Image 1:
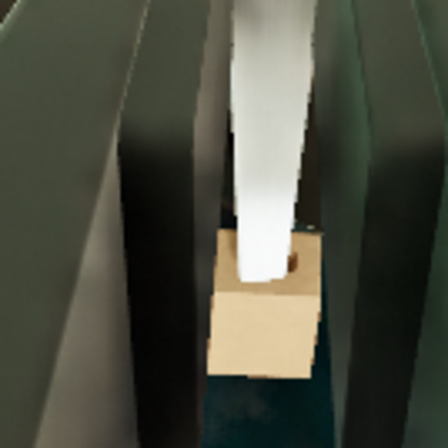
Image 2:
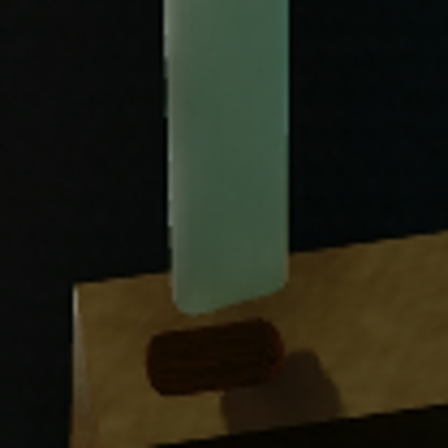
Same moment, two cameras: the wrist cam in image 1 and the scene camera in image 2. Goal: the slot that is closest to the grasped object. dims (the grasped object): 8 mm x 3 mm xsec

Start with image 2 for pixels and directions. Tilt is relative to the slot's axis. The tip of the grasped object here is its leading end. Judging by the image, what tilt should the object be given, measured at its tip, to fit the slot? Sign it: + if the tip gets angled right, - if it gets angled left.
-3°
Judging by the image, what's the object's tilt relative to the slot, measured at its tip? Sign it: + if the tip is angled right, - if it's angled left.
3°
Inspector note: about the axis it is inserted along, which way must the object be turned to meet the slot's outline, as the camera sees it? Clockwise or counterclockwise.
clockwise
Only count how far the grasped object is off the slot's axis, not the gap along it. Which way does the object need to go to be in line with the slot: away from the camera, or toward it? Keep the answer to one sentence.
It needs to go toward the camera.
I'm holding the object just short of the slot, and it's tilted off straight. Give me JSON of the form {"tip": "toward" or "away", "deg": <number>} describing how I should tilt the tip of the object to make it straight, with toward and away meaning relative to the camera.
{"tip": "away", "deg": 15}
